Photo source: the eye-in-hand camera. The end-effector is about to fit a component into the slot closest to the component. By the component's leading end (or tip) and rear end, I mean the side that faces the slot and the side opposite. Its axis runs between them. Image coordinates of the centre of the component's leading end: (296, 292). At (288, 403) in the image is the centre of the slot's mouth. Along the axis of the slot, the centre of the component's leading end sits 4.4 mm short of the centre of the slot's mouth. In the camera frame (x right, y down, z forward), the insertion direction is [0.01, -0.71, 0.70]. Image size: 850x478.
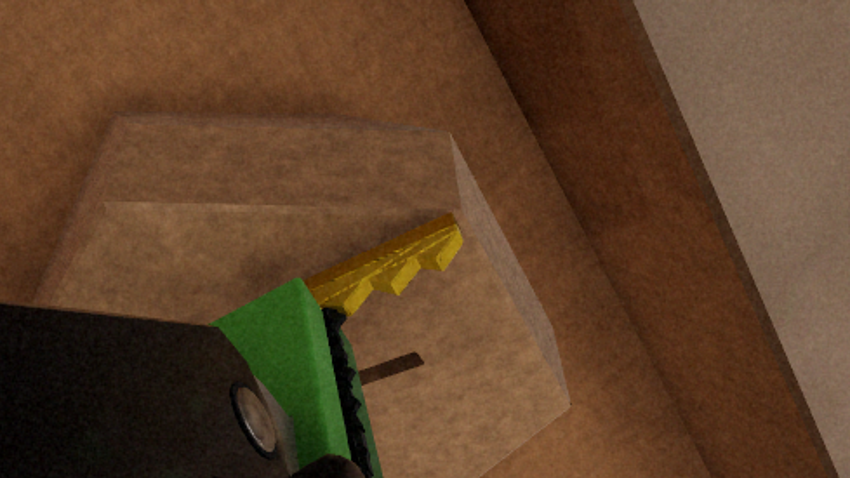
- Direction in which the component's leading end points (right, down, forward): [-0.02, -0.57, 0.82]
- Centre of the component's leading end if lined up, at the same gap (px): (286, 423)
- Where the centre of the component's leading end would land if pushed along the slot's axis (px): (297, 271)
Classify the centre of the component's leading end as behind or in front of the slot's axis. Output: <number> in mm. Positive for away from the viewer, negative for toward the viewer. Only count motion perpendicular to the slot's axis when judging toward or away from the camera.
-31.2
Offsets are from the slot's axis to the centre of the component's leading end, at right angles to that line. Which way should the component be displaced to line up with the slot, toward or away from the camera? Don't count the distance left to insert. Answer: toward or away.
away
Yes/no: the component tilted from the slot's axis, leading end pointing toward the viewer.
No
